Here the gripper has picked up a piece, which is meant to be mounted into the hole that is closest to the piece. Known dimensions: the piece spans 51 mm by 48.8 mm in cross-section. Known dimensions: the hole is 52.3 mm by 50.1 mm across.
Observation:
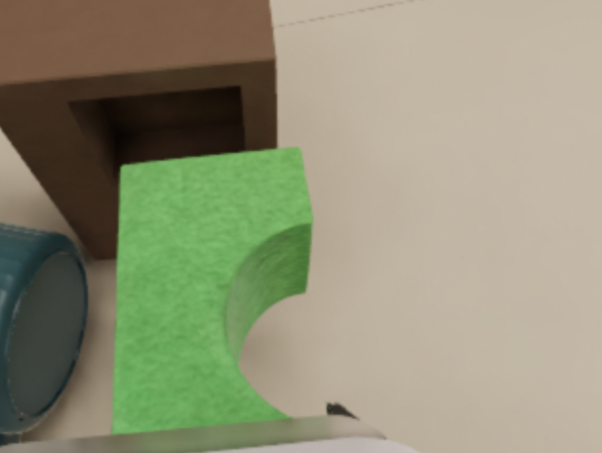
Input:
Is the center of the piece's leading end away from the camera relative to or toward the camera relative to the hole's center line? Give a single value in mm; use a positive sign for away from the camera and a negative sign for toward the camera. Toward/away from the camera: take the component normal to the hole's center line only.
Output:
-4

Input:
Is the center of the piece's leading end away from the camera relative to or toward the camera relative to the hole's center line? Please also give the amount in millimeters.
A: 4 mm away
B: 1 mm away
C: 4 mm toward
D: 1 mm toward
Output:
C

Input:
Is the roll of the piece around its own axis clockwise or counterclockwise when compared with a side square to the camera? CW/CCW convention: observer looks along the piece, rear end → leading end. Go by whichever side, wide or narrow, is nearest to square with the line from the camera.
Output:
Counterclockwise

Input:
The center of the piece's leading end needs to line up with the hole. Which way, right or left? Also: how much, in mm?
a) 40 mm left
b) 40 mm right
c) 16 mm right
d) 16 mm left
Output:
d

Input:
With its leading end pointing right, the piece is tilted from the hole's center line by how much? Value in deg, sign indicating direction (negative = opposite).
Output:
0

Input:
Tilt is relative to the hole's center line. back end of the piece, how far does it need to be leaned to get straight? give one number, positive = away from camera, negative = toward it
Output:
+2°

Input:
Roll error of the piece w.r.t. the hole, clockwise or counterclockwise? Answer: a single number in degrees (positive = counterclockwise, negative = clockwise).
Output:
0

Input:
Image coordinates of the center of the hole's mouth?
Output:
[168, 142]

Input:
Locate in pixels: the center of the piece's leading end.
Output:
[219, 200]

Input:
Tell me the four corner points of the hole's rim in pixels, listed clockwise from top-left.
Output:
[66, 101], [240, 85], [249, 175], [110, 187]

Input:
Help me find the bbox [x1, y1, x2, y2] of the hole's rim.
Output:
[66, 85, 249, 187]

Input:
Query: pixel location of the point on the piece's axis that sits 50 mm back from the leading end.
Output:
[228, 356]

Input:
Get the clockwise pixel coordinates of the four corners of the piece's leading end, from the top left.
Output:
[120, 163], [300, 145], [298, 230], [155, 243]

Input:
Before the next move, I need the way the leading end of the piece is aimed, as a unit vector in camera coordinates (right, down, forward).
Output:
[-0.07, -0.88, 0.48]

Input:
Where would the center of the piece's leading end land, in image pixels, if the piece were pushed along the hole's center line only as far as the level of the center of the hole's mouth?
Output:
[215, 134]

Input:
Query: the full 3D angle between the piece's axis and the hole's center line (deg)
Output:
2 degrees

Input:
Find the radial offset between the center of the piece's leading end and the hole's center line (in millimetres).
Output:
16 mm
